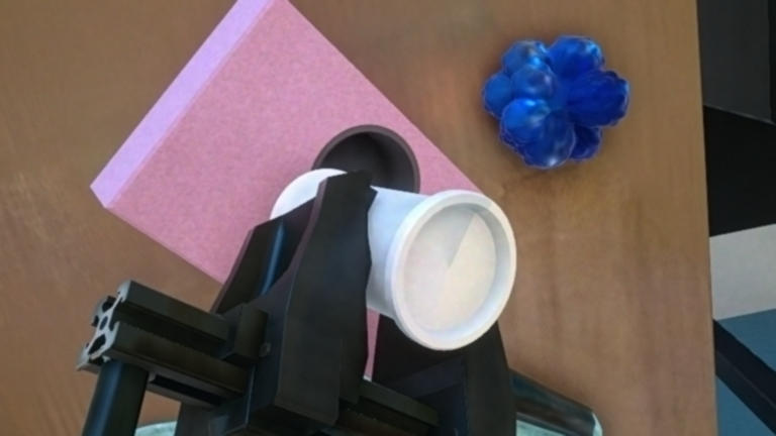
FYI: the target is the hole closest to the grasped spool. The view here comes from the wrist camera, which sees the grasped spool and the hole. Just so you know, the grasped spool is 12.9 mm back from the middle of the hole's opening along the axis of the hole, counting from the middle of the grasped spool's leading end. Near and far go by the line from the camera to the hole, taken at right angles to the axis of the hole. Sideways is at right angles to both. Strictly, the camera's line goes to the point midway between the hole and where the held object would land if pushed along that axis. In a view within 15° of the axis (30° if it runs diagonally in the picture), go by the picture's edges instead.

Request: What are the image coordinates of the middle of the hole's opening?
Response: [366, 188]
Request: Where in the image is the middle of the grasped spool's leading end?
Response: [324, 230]
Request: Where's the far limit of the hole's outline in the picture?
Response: [409, 209]
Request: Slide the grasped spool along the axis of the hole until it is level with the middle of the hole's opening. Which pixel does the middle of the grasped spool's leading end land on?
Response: [303, 218]
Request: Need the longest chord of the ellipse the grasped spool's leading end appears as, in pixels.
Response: 123 px
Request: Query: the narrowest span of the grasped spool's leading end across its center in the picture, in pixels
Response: 106 px
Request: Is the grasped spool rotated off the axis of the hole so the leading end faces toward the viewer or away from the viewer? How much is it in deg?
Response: toward, 3°
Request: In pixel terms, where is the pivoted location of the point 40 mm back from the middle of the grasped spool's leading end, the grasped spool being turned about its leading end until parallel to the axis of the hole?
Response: [411, 278]
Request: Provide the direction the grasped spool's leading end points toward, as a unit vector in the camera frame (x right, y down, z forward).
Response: [-0.57, -0.14, 0.81]
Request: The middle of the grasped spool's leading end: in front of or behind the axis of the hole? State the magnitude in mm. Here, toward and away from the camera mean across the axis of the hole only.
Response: in front, 13 mm
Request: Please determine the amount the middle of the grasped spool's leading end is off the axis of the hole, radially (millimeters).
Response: 19 mm
